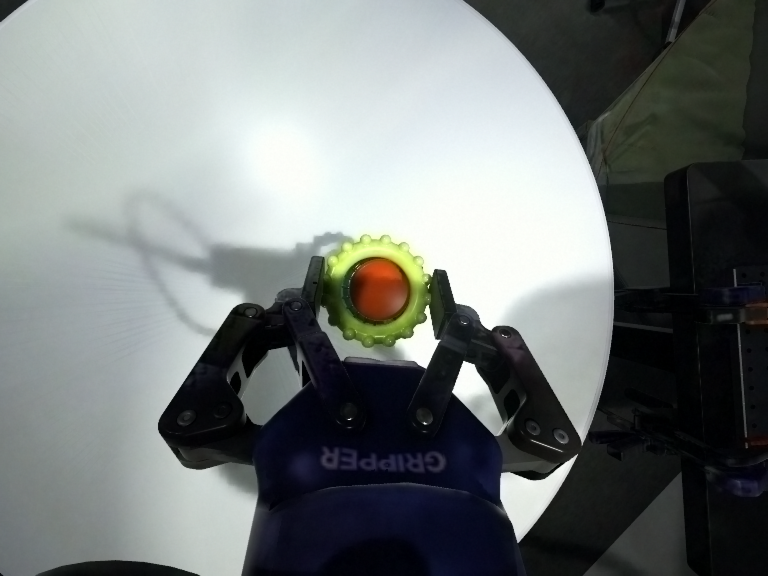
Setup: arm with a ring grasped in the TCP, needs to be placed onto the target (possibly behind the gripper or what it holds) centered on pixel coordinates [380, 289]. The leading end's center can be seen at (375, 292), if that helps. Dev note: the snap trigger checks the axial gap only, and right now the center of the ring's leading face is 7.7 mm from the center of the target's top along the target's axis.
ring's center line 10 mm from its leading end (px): (376, 290)
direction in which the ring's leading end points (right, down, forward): [-0.13, 0.15, 0.98]
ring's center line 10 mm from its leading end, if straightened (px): (374, 292)
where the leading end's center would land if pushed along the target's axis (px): (375, 292)
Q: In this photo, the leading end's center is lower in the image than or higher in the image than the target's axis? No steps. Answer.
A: lower
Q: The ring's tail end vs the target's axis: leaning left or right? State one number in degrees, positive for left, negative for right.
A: -7
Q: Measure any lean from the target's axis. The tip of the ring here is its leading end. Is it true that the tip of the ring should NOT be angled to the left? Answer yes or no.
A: yes
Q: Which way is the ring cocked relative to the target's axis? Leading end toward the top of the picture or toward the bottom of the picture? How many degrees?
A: 8° down
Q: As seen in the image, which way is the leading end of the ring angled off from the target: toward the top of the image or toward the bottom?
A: bottom
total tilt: 11°
